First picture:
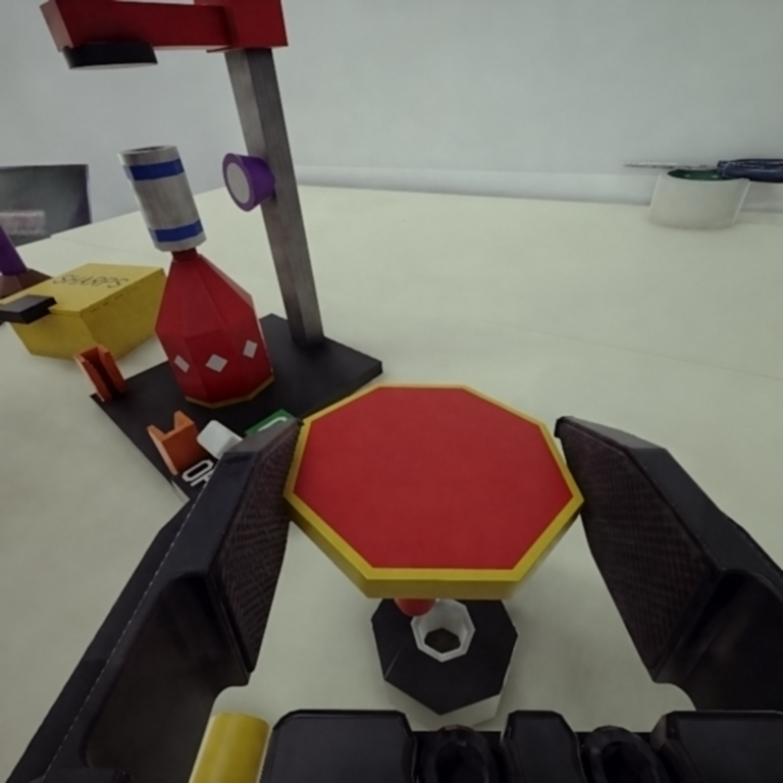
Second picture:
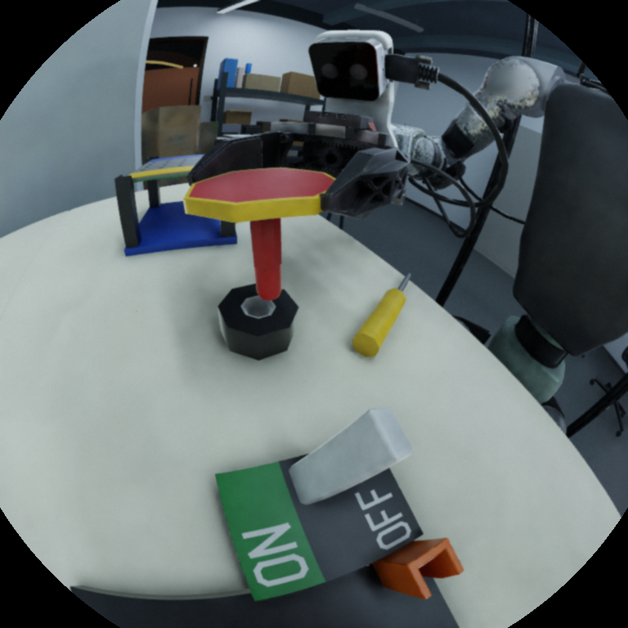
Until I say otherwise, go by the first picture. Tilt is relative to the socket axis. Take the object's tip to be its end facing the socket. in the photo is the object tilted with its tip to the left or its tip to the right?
left

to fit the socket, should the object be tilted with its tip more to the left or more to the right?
right

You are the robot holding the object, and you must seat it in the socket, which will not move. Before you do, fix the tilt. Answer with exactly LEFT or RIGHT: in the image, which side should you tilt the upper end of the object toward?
LEFT

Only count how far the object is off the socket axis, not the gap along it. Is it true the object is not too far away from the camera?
No

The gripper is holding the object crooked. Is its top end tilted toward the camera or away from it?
away

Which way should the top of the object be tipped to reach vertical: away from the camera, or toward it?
toward

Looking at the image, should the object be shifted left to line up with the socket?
No
